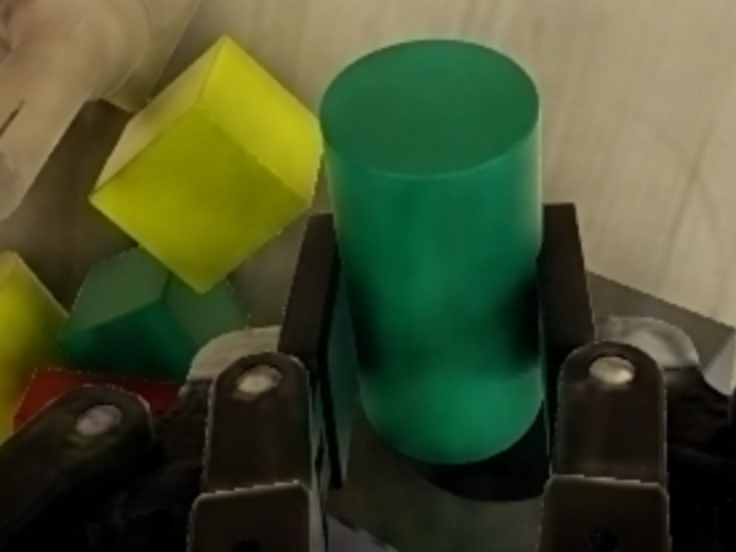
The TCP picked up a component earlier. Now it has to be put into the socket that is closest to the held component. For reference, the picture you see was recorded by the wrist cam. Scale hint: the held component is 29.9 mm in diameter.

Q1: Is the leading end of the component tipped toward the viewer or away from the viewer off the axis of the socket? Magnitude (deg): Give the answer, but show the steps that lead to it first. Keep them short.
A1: If it were straight, the component would be seen about 48° from end-on
It's seen about 38° from end-on
Its back end leans 48 - 38 = 10° toward the viewer, so its leading end points away from the viewer
=> 10° away
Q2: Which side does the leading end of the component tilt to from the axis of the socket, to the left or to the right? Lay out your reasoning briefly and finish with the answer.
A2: Leading end at (451, 384)
50 mm back along its center line: (432, 154)
If it were straight, that would be at (450, 116)
The difference has a component of 15.9 px to the left
At about 7.01 px/mm, that's 15.9 / 7.01 = 2.3 mm
Its back end leans asin(2.3 / 50) = 3° that way, so its leading end points to the right
=> Right
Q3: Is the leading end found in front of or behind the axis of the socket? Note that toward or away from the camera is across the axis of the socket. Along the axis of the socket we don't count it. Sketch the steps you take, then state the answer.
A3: Leading end at (451, 384), socket at (492, 424)
Gap along the axis ≈ 4.4 mm
Pushed straight in, it lands at (452, 405)
Its miss has a component of 17.3 px away from the viewer
Scale that way ≈ 4.43 px/mm
Offset = 17.3 / 4.43 = 3.9 mm
=> Behind
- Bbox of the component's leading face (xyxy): [361, 313, 544, 466]
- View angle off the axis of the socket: 47°
